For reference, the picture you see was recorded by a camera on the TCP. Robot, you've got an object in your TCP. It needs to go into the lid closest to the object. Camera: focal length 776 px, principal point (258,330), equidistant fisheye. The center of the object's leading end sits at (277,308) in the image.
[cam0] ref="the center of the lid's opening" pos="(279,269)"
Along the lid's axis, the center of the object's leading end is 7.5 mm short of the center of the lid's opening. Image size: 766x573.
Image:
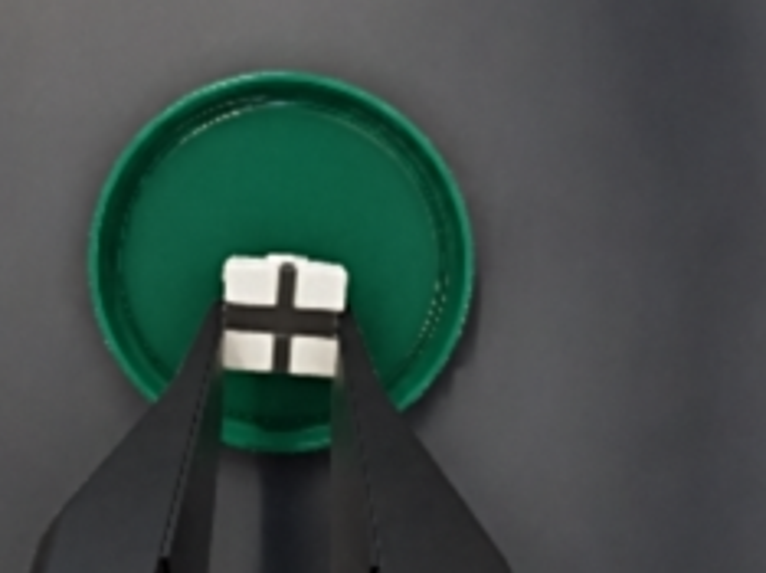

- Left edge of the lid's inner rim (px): (96,268)
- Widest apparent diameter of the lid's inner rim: 368 px
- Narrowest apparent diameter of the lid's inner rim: 362 px
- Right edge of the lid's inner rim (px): (464,272)
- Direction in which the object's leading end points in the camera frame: [0.04, -0.22, 0.97]
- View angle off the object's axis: 11°
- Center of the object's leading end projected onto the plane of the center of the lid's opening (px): (278,302)
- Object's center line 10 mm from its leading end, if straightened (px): (275,317)
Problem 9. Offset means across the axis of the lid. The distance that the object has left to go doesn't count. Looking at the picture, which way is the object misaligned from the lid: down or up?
Down
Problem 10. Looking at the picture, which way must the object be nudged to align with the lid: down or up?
Up
